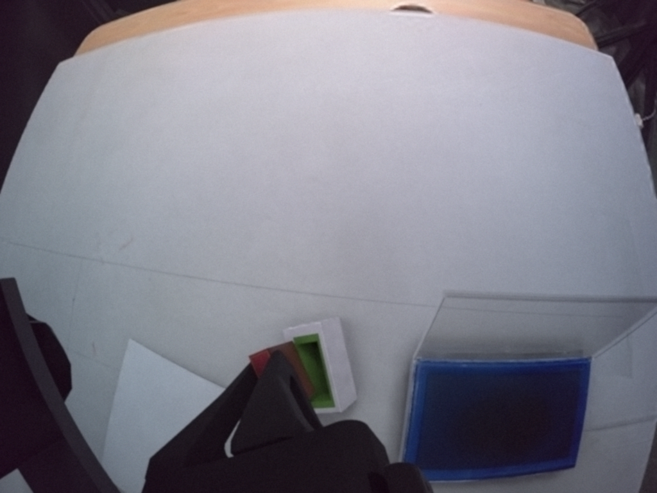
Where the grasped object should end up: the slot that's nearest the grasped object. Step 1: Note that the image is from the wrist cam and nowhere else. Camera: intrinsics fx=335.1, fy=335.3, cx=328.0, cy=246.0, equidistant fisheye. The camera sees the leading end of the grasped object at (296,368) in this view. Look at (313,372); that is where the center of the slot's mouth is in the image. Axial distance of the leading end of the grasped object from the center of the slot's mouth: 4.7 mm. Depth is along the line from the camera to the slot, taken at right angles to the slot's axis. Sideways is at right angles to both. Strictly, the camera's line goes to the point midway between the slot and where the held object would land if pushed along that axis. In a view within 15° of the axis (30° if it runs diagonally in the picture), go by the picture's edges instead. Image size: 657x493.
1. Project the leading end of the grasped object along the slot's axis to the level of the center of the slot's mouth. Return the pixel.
(300,367)
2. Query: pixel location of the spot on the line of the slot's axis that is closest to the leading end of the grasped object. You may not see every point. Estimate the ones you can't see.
(309,374)
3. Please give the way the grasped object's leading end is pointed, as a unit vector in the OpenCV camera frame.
[0.17, 0.19, 0.97]
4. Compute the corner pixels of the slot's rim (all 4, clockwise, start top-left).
(296,344), (317,340), (331,400), (310,402)
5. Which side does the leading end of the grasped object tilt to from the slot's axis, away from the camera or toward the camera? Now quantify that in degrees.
Away, 18.1°
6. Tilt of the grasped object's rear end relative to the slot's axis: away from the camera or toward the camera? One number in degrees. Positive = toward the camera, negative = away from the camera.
+18.1
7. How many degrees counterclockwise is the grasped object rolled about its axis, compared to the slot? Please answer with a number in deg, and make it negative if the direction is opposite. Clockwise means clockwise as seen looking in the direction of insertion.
+12.5
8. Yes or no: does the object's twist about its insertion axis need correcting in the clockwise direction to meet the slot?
Yes
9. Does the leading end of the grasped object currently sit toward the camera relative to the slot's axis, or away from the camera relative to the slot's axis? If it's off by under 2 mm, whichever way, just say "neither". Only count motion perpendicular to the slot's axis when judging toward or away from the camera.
Away
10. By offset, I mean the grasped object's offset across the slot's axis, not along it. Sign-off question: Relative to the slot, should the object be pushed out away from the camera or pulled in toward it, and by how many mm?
In toward the camera, 6 mm
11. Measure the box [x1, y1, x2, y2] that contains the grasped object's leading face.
[277, 340, 316, 397]
